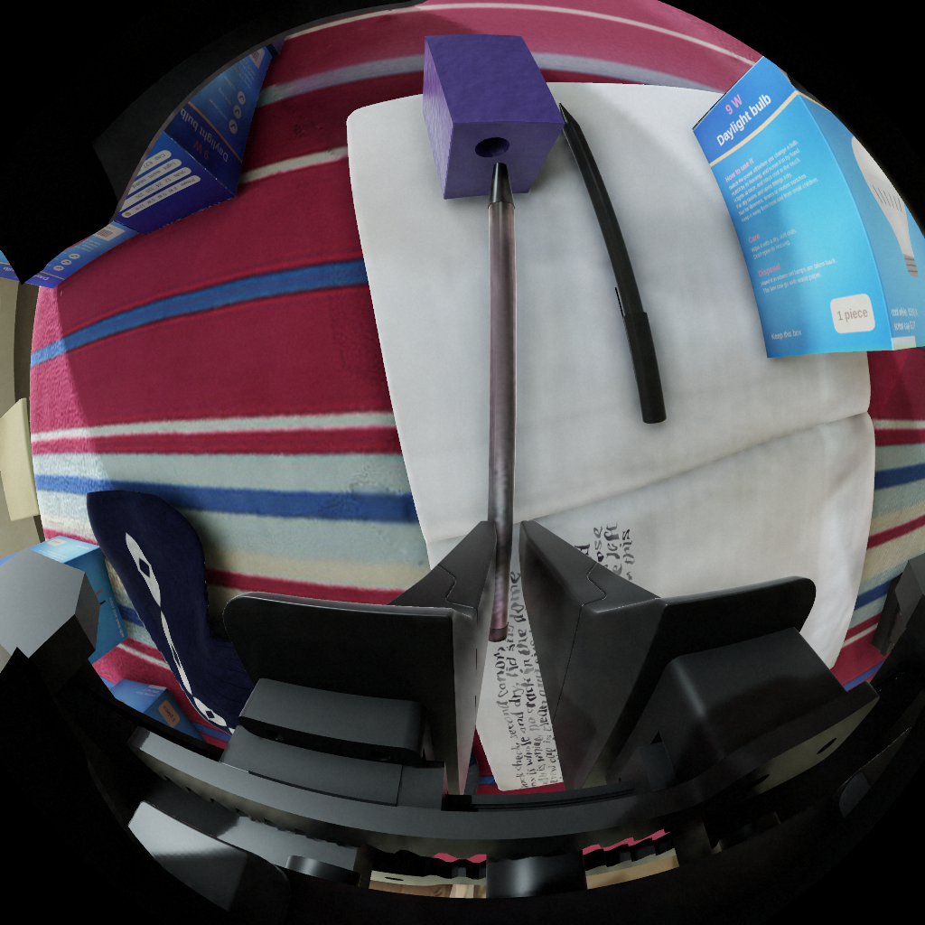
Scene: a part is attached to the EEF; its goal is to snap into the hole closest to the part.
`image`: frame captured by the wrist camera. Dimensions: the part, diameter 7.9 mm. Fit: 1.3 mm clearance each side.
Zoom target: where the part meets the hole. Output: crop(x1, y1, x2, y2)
crop(400, 90, 570, 260)
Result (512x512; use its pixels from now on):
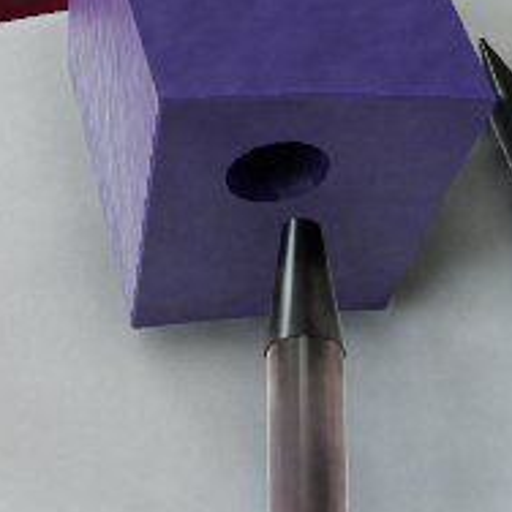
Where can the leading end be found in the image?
[300, 221]
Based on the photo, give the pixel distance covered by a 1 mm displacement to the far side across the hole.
5.6
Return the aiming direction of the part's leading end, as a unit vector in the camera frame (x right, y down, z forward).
[0.01, -0.99, -0.16]
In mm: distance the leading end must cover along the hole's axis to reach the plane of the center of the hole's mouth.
3 mm
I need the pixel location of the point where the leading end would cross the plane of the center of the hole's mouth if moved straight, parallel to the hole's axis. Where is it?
[294, 200]
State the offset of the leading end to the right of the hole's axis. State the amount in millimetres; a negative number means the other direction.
+1
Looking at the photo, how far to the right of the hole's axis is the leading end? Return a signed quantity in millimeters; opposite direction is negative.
+1
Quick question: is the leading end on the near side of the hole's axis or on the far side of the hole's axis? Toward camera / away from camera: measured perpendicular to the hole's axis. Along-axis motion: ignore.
far side
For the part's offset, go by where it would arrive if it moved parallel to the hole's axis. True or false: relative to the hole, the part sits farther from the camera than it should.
True
